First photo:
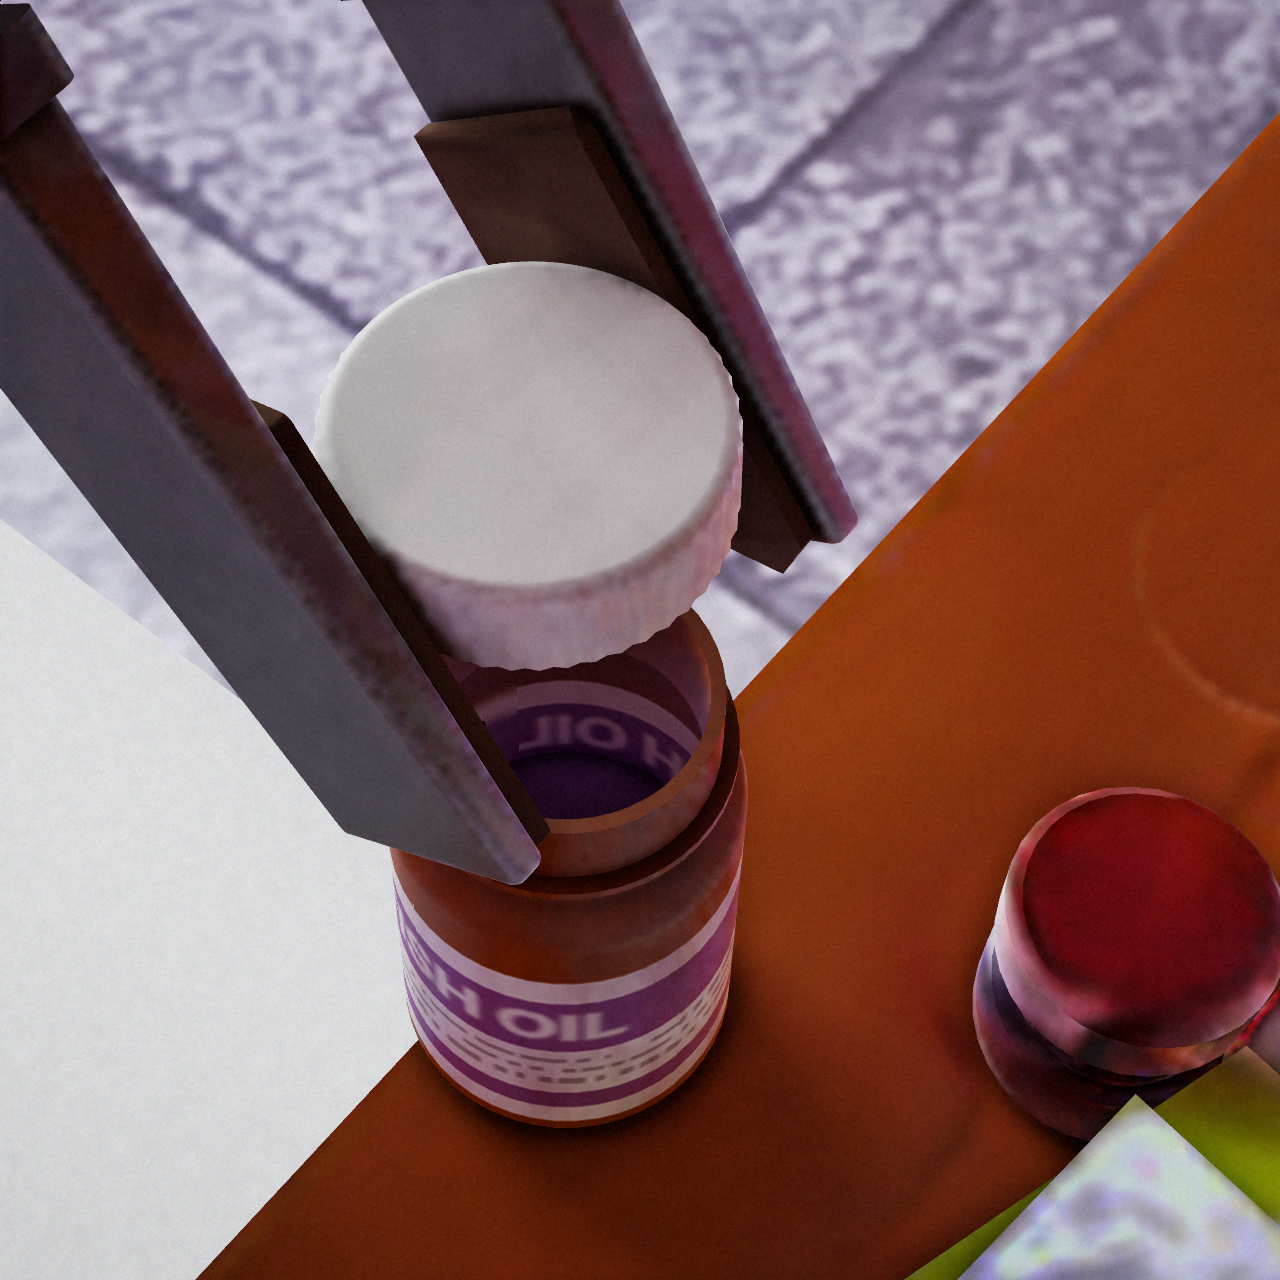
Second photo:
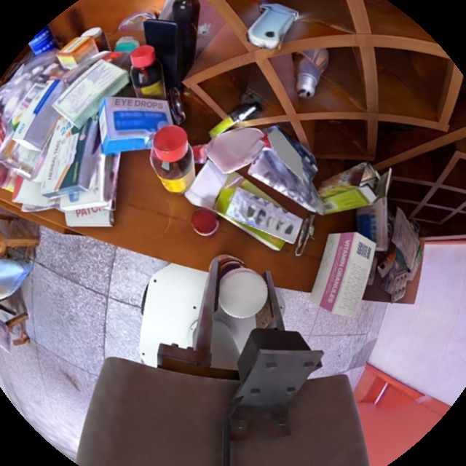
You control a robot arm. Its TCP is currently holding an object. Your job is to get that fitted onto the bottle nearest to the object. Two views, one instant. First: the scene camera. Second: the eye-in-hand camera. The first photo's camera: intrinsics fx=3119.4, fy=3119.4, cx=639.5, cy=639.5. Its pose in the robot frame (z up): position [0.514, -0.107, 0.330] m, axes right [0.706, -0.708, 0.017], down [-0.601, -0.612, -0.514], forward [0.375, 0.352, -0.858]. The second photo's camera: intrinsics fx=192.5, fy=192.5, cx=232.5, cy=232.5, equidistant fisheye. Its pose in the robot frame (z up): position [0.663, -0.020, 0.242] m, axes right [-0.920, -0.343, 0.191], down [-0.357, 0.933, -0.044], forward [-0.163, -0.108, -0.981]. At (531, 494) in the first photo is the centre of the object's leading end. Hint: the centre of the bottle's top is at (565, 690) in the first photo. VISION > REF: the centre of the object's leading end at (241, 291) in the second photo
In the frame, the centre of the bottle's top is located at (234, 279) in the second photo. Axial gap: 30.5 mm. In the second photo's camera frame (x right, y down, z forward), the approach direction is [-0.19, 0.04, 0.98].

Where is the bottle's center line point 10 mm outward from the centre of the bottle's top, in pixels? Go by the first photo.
(565, 636)
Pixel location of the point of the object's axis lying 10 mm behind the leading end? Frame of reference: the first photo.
(527, 426)
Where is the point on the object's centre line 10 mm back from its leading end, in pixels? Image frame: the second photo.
(243, 295)
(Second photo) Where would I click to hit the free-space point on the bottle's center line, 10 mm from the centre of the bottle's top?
(236, 281)
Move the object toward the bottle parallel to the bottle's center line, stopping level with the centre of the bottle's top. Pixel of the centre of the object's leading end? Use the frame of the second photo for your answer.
(233, 283)
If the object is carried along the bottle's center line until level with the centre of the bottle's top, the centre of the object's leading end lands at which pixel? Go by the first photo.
(535, 669)
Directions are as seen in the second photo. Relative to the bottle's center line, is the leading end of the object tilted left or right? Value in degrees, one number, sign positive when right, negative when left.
+1
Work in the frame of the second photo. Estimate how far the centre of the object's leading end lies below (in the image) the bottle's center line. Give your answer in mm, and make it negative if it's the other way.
+3.6
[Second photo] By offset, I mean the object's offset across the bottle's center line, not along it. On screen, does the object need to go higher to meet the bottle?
Yes
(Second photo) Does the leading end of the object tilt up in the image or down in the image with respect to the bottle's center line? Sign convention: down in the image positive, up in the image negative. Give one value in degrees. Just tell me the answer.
-2
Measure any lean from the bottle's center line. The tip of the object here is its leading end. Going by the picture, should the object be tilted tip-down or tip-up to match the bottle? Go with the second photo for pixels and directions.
tip-down
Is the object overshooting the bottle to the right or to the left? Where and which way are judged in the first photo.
left
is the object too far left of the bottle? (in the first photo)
yes
